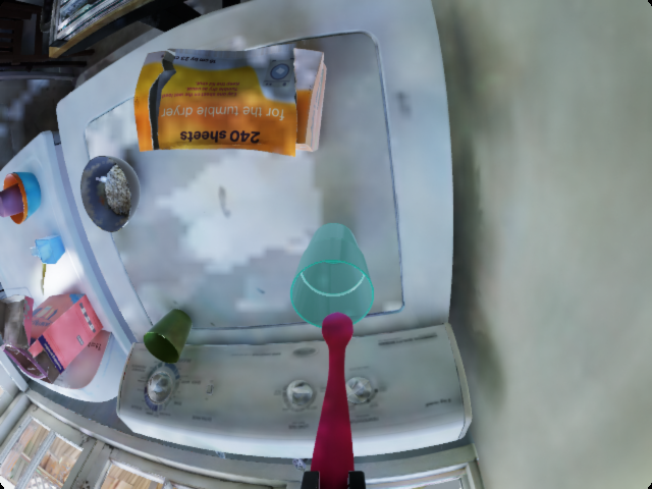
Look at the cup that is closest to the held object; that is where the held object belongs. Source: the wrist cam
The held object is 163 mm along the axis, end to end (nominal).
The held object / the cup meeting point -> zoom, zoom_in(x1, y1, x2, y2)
zoom_in(230, 260, 430, 460)
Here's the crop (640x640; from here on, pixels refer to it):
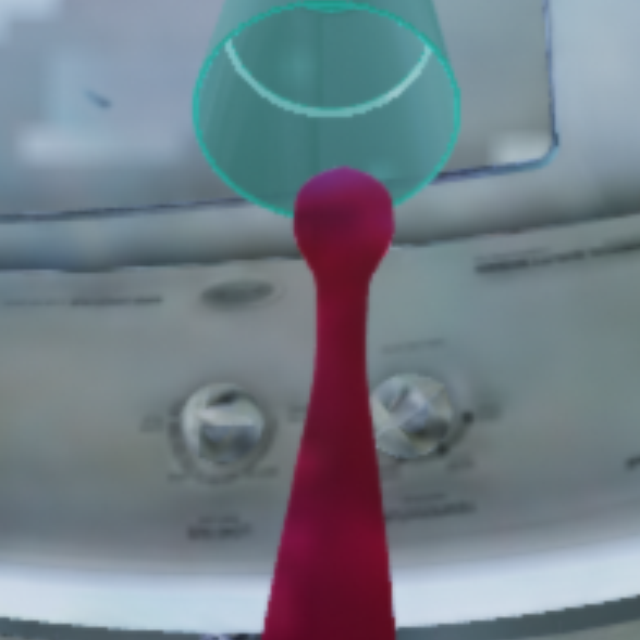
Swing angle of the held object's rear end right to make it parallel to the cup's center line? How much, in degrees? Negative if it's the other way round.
1
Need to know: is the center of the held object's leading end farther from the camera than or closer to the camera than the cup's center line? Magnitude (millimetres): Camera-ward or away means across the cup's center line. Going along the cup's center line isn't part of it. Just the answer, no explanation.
13.2 mm closer
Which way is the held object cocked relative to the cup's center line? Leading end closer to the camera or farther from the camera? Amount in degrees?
5° farther
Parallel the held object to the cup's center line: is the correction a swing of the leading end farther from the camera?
No
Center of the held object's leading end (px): [345, 170]
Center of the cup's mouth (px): [326, 120]
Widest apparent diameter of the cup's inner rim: 258 px
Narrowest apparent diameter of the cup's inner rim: 210 px
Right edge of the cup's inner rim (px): [455, 121]
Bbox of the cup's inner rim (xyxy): [198, 6, 455, 217]
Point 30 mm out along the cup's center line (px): [324, 177]
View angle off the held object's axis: 33°
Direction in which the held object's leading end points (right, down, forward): [0.05, -0.32, 0.95]
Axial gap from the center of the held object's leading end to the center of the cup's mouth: 43.2 mm
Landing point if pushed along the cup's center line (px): [345, 86]
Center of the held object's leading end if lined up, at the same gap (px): [323, 206]
